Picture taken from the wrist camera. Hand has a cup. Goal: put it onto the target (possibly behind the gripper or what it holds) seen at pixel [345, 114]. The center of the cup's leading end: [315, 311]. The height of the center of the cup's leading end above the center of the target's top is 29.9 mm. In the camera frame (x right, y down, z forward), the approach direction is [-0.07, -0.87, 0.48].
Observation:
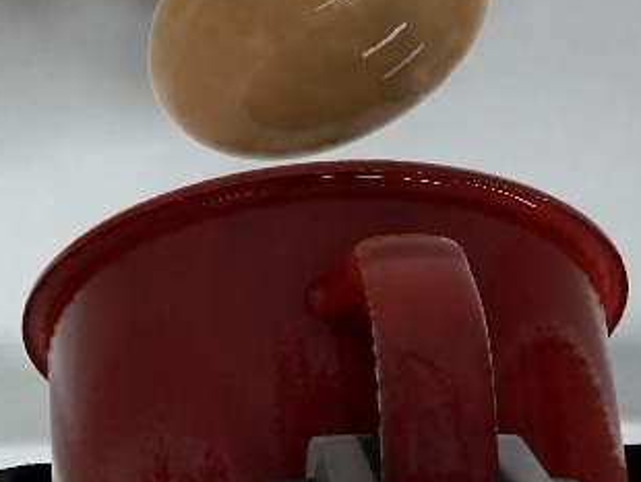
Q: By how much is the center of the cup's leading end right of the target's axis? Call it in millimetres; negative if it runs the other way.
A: -10

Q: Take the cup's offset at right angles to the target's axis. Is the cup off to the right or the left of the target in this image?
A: The left

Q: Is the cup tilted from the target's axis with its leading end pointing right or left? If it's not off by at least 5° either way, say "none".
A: none

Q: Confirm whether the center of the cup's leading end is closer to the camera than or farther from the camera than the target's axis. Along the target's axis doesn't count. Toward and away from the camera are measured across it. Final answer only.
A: Farther

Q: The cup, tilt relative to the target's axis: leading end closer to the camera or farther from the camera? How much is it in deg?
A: Closer, 1°
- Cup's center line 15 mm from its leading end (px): [323, 399]
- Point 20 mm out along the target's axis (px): [364, 219]
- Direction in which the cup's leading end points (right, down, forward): [-0.02, -0.89, 0.46]
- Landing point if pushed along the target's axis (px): [291, 154]
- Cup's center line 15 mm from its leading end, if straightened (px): [328, 398]
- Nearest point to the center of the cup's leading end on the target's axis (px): [374, 275]
